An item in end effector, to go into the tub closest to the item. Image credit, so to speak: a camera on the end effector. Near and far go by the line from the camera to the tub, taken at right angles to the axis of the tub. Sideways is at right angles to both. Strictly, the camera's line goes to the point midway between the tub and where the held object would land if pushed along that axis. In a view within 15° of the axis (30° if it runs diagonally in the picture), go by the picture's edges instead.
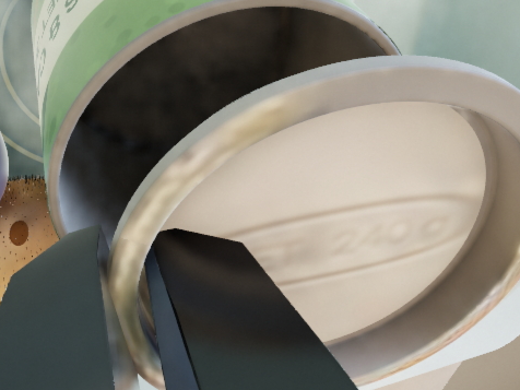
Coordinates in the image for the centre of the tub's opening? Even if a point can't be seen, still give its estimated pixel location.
[243, 189]
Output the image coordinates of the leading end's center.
[314, 243]
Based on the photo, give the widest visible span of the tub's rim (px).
366
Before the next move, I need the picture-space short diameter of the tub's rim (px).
269
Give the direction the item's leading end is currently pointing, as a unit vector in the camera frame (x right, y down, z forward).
[-0.21, -0.68, 0.70]
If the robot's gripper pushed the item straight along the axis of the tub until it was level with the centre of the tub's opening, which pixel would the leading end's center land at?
[282, 187]
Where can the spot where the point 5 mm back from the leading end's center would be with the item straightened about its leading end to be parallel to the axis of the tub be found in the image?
[327, 267]
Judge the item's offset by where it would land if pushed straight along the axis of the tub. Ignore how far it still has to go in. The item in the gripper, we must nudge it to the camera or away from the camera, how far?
To the camera, 4.1 mm.
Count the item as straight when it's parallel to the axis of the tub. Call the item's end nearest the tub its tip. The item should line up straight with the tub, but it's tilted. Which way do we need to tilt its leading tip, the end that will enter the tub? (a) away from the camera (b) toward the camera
b
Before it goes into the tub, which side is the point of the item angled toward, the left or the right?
It's angled toward the right.
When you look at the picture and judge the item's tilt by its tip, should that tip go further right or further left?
The tip should go further left.
